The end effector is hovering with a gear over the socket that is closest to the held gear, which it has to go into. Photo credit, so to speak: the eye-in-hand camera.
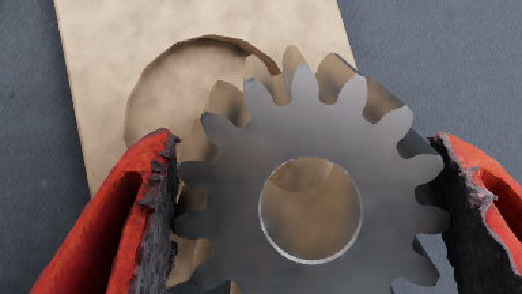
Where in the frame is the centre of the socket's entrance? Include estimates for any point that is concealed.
[213, 124]

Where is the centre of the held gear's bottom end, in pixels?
[296, 152]

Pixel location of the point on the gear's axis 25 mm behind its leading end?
[310, 208]

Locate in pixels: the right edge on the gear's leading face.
[404, 158]

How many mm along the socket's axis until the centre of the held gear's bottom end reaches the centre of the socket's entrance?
Hard to tell from nearly end-on: roughly 21 to 35 mm. A side view would settle it.

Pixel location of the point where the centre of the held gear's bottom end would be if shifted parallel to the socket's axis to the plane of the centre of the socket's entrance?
[262, 136]

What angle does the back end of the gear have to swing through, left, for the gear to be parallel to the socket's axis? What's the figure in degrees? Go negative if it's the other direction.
-13.8

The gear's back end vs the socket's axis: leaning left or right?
left

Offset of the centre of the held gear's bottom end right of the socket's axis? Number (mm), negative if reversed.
+12.4

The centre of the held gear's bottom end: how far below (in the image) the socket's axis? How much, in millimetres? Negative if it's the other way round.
+3.1

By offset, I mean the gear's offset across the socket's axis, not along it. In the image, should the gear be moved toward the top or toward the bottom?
Top

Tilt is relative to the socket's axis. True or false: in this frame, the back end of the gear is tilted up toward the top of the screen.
False

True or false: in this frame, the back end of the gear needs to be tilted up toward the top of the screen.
True

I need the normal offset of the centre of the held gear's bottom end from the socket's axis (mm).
12.7 mm

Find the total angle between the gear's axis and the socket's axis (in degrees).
17.1°
